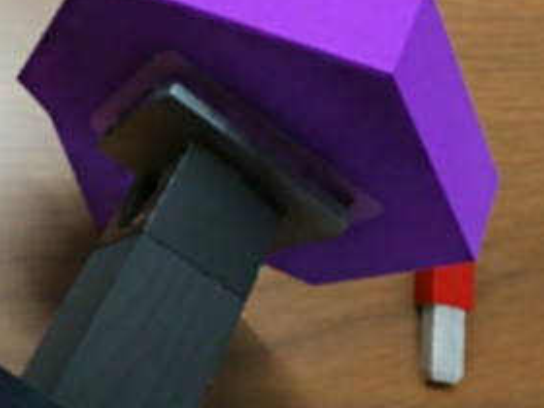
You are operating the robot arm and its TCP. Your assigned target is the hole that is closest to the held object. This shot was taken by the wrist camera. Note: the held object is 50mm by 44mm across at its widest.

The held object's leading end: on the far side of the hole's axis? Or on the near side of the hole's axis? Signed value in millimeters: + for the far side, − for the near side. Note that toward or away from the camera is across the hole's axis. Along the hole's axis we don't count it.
-5.0
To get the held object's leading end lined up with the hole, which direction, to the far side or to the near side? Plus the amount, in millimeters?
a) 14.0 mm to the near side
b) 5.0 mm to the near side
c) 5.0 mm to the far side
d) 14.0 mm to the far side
c
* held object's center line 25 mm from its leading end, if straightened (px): (172, 259)
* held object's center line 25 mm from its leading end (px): (172, 259)
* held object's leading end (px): (219, 167)
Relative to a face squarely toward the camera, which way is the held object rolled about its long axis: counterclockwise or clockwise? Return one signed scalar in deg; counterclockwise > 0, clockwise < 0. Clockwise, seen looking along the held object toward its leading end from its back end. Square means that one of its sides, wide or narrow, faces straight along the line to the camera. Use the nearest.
-18
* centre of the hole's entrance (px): (222, 163)
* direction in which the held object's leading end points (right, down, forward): [0.45, -0.77, 0.46]
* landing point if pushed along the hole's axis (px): (226, 154)
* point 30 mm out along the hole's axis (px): (166, 270)
